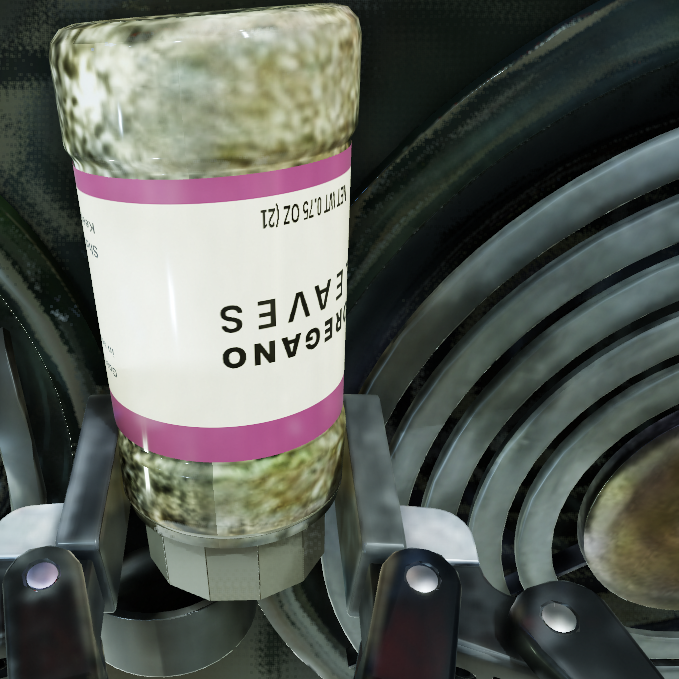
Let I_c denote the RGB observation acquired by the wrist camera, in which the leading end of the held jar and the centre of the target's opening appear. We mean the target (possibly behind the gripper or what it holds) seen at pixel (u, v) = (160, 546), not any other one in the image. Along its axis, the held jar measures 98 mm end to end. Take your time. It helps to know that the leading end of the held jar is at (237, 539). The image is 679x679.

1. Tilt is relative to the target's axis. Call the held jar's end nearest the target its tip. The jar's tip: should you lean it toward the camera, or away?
away

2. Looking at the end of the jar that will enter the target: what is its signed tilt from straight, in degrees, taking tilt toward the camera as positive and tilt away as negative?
3°

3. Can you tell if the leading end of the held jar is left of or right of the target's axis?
right

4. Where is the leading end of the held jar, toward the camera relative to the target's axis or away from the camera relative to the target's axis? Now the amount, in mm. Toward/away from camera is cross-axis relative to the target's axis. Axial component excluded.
toward, 7 mm

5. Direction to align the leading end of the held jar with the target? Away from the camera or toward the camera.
away

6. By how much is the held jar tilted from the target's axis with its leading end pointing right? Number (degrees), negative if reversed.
0

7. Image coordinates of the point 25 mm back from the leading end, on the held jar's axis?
(230, 442)

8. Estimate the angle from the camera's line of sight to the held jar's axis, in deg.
50°

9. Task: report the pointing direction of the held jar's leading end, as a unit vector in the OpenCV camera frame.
[0.07, 0.84, 0.53]

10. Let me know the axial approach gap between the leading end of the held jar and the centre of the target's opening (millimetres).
6 mm

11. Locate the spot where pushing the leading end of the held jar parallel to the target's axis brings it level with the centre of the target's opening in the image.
(238, 560)

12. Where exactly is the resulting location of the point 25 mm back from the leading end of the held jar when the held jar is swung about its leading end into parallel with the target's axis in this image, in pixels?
(230, 445)
